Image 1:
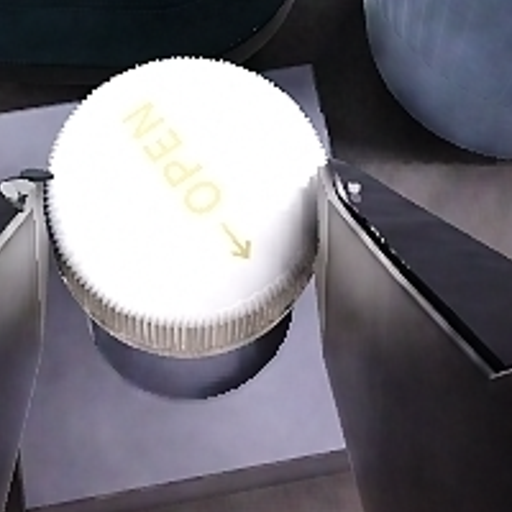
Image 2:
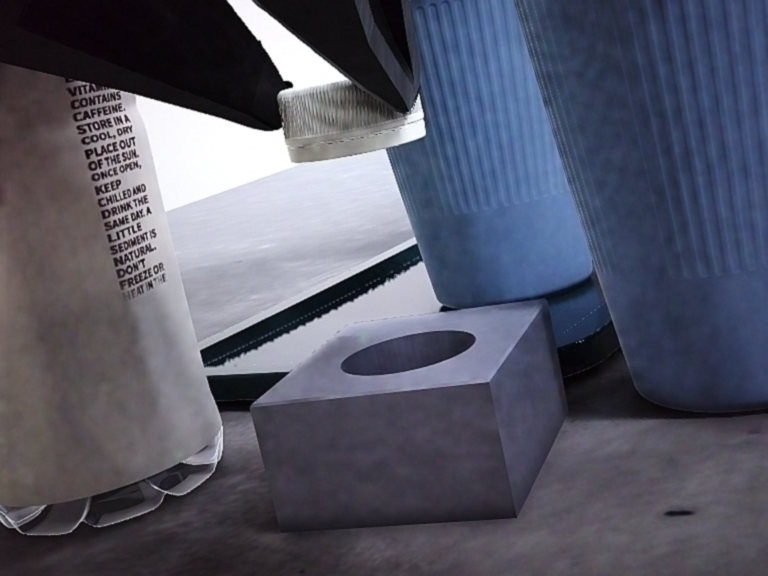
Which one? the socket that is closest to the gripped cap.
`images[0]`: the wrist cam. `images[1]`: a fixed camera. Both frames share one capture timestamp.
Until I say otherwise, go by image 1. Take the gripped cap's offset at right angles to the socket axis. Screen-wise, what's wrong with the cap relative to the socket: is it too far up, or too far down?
It's too far down on the screen.
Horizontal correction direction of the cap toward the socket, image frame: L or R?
L
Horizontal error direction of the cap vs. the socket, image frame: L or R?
R
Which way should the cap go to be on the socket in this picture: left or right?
left
